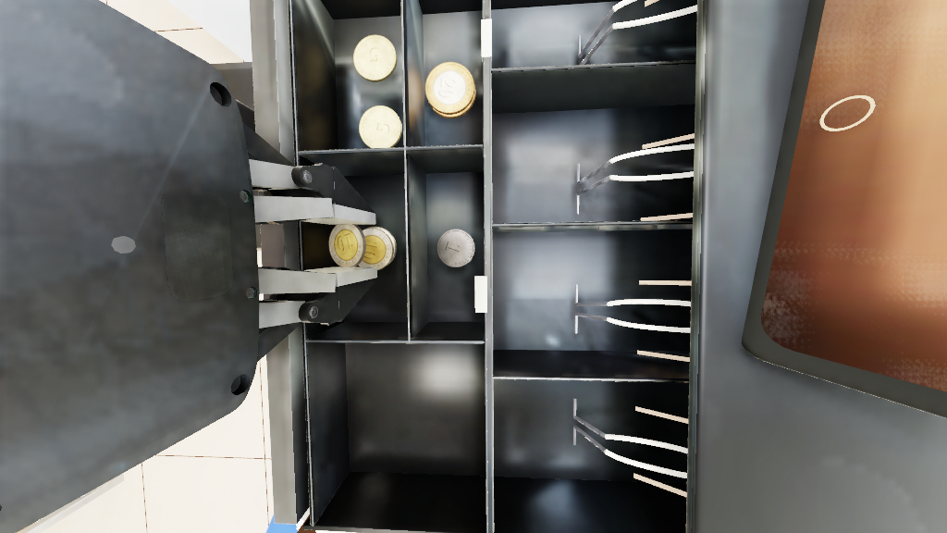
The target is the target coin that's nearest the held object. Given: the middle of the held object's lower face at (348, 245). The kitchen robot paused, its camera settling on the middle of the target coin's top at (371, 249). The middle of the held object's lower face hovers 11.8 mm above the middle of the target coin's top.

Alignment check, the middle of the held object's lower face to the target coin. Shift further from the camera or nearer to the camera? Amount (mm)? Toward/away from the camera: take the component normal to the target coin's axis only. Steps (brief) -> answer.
Leading end at (348, 245), target coin at (371, 249)
Gap along the axis ≈ 11.8 mm
Pushed straight on, it lands at (357, 245)
Its miss has a component of 13.9 px further from the camera
Scale that way ≈ 1.56 px/mm
Offset = 13.9 / 1.56 = 8.9 mm
=> 8.9 mm nearer
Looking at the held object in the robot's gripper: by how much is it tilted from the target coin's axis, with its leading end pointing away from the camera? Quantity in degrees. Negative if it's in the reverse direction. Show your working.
Leading end at (348, 245)
10 mm back along its center line: (333, 244)
If it were straight, that would be at (338, 244)
The difference has a component of 5.7 px further from the camera
At about 1.77 px/mm, that's 5.7 / 1.77 = 3.2 mm
Its rear end leans asin(3.2 / 10) = 19° that way, so its leading end points nearer to the camera
=> -19
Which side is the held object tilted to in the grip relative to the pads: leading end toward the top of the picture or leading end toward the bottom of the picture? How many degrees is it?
Hard to tell from this view: probably between 42° up and 26° down. A closer look or another angle would help.
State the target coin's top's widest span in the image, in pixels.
43
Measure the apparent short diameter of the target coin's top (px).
41
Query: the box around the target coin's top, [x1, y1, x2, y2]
[351, 228, 392, 271]
